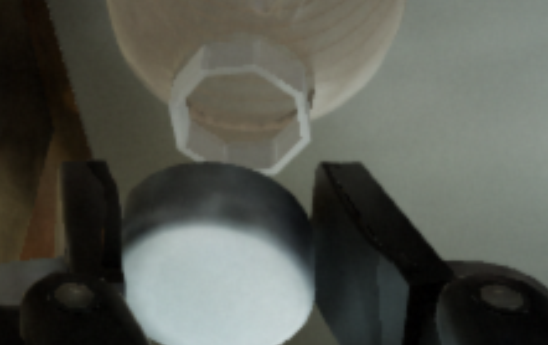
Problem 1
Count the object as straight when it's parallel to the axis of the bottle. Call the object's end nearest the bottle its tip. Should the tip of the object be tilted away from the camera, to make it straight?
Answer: Yes
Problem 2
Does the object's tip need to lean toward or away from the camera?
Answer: It needs to lean away from the camera.
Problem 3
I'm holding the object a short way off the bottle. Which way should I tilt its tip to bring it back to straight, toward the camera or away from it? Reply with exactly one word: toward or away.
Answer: away
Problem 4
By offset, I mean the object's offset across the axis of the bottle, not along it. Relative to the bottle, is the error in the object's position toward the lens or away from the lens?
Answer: Away from the lens
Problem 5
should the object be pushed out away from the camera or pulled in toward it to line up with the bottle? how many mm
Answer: pulled in toward the camera, 3.6 mm
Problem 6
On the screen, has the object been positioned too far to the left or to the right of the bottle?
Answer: It has been positioned too far to the left.
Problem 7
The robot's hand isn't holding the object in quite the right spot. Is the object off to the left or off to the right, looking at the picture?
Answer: It's off to the left.
